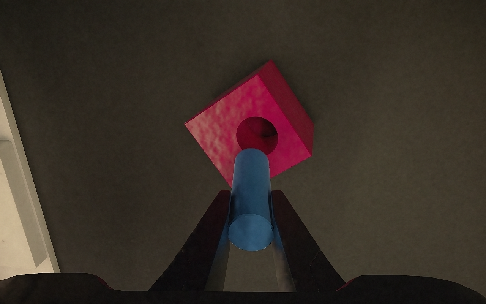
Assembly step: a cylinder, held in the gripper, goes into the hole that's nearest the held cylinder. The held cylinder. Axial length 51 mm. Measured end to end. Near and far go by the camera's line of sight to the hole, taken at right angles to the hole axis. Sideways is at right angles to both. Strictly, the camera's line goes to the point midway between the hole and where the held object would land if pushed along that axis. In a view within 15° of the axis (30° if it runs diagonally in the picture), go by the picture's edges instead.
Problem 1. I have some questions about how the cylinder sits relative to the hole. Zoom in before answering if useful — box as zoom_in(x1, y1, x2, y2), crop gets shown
zoom_in(150, 110, 340, 300)
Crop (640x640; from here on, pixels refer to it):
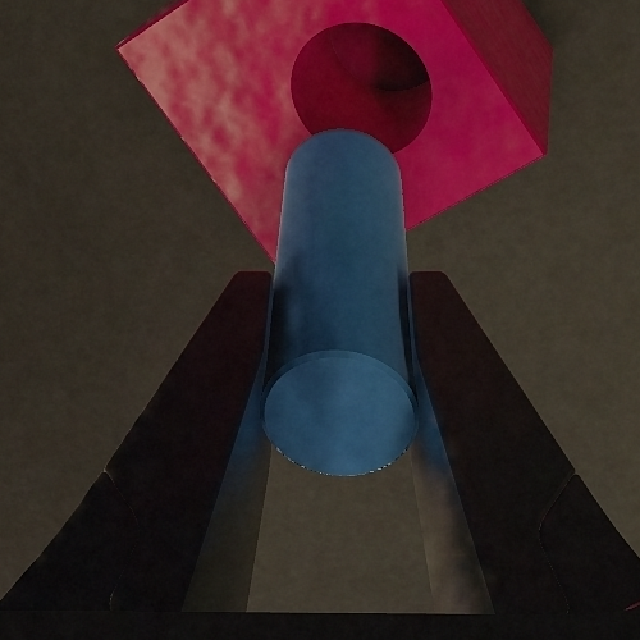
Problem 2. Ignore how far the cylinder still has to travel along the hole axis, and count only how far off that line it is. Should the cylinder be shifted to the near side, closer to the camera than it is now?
Yes
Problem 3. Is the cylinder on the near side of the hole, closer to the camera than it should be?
No
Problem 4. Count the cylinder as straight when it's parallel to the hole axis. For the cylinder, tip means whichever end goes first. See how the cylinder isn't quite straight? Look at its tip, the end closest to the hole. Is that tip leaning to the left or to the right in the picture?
Left
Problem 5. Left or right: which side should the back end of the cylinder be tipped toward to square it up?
Left
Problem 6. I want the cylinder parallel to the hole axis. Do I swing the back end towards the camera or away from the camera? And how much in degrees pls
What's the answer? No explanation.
1° towards
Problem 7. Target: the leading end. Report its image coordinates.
[343, 179]
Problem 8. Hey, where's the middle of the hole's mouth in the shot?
[360, 91]
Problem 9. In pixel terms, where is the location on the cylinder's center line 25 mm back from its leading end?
[340, 278]
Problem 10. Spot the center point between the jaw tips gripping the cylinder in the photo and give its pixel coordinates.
[328, 302]
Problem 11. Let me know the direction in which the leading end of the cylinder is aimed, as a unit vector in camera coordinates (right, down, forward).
[0.03, -0.45, 0.89]
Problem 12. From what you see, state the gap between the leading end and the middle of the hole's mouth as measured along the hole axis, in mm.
11.2
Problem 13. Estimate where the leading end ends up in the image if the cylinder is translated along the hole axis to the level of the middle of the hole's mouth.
[356, 149]
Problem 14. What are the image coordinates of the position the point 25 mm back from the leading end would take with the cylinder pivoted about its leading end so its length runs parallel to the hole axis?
[306, 261]
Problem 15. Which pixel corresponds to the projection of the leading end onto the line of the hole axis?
[347, 118]
